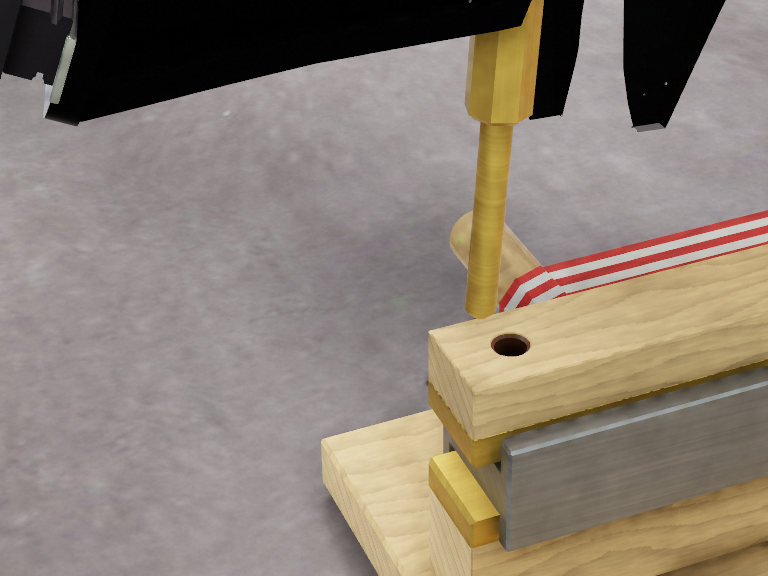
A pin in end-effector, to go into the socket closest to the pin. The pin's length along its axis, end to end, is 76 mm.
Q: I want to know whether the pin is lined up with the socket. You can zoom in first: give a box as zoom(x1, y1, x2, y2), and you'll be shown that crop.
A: zoom(360, 220, 640, 500)
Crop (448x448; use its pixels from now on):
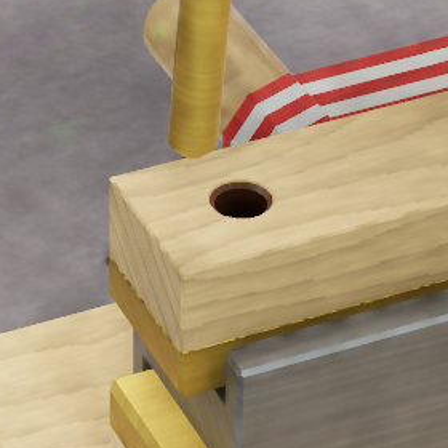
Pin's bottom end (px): (191, 151)
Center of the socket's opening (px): (241, 198)
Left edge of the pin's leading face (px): (166, 150)
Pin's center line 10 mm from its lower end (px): (198, 79)
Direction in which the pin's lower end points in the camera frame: [-0.05, 0.86, 0.51]
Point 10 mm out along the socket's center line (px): (242, 131)
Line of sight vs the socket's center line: 53.9°
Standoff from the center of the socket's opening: 11 mm
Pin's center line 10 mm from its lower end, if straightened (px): (192, 82)
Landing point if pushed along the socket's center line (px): (190, 225)

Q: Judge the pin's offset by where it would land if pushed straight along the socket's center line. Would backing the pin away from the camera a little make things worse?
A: No

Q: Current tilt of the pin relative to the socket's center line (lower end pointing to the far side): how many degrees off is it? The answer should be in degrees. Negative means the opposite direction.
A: -4.1

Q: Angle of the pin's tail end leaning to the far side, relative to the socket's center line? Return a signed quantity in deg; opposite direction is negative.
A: 4.1

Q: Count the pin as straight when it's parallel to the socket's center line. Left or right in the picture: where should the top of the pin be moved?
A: Left

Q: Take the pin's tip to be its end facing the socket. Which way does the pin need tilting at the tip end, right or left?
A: Right
